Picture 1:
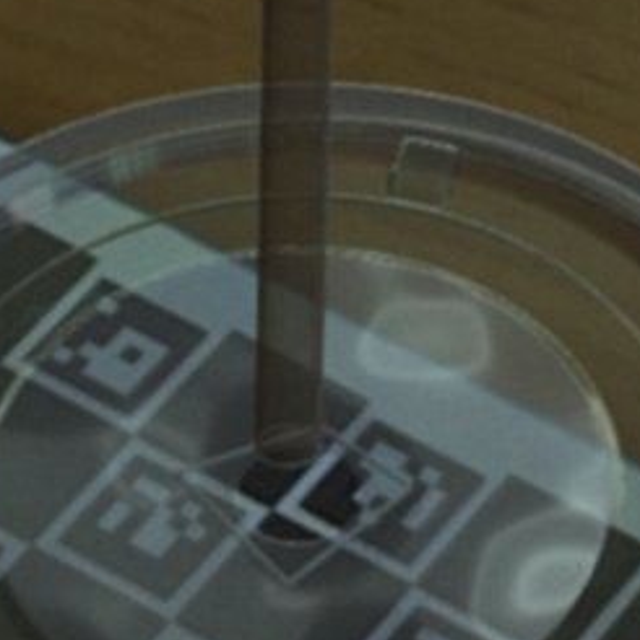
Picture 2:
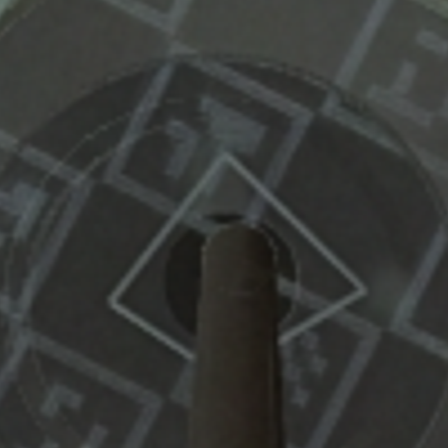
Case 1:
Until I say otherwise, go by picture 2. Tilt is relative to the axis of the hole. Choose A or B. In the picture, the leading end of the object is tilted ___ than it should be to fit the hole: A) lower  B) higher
B
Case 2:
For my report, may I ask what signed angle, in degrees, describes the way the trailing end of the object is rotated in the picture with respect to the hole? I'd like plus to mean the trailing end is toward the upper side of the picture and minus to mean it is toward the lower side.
-12°
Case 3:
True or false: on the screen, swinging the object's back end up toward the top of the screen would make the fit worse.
False
